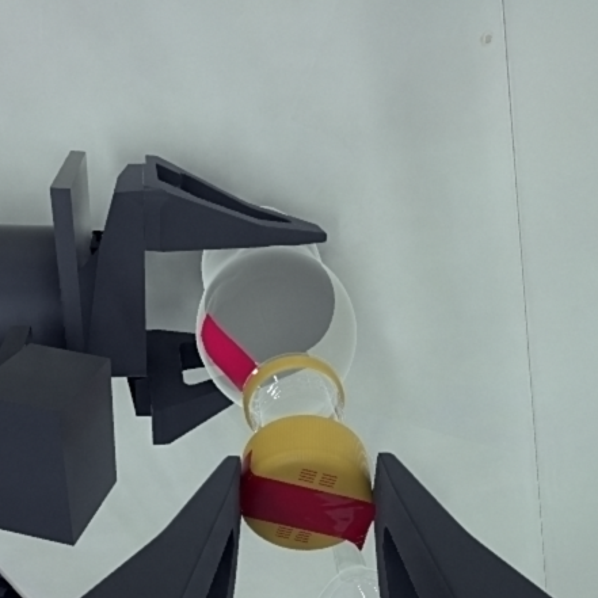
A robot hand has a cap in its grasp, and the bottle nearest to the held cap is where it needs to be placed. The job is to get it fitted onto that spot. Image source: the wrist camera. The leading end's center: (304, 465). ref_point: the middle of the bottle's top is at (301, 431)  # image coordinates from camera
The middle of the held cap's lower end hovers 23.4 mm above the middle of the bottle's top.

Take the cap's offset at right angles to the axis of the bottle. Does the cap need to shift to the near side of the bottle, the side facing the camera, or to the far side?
far
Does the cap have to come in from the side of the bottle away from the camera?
No
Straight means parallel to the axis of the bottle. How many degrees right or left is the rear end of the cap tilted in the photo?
8° left.
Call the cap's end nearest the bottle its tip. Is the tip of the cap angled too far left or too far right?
Too far right
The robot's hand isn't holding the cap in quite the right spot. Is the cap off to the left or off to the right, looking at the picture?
It's off to the left.
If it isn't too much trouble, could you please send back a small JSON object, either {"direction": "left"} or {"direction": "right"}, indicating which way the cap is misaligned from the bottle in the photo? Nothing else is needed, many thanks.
{"direction": "left"}
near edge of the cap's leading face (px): (293, 415)
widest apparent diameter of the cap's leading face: 126 px
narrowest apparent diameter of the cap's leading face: 96 px
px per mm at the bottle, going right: 3.5
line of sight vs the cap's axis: 42°
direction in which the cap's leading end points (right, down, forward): [0.02, -0.48, 0.88]
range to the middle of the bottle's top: 14.9 cm
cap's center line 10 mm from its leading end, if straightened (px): (311, 497)
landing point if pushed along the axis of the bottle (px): (292, 407)
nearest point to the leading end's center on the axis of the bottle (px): (315, 491)
